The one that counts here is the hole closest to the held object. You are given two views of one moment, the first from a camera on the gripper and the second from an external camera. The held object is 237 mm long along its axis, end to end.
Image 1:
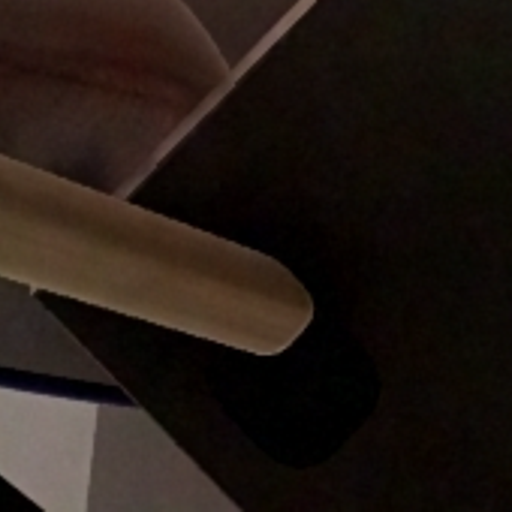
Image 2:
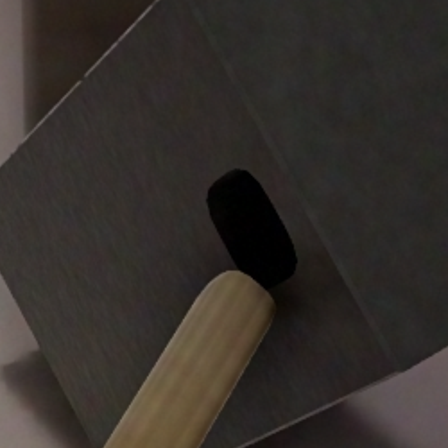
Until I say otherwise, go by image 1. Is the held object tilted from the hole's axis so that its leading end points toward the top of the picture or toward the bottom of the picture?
Down

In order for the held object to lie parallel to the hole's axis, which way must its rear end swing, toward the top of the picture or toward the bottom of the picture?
Down

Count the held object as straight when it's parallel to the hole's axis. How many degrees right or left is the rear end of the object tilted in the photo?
25.3° left.

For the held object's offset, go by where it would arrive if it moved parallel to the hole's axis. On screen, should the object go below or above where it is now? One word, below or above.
below

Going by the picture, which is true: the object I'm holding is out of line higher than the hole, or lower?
higher
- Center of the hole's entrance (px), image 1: x=293, y=378
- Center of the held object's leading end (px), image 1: x=273, y=307
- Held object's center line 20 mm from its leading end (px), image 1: x=174, y=274
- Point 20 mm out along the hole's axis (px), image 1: x=318, y=399
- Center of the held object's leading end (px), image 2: x=245, y=291
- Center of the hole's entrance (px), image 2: x=250, y=230
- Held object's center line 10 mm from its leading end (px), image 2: x=202, y=362
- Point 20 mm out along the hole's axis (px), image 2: x=84, y=315
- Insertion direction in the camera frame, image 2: [0.80, -0.37, 0.48]
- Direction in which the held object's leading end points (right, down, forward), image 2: [0.44, -0.62, 0.65]
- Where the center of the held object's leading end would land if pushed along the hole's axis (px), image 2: x=262, y=282
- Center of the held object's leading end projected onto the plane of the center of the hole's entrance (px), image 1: x=270, y=306

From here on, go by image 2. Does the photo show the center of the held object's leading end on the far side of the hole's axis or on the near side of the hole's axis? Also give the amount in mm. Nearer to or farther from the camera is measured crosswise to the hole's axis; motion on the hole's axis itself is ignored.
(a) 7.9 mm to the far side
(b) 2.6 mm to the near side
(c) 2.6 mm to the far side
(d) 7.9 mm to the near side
c

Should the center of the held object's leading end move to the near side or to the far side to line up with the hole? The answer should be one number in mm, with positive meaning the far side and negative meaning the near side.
-2.6
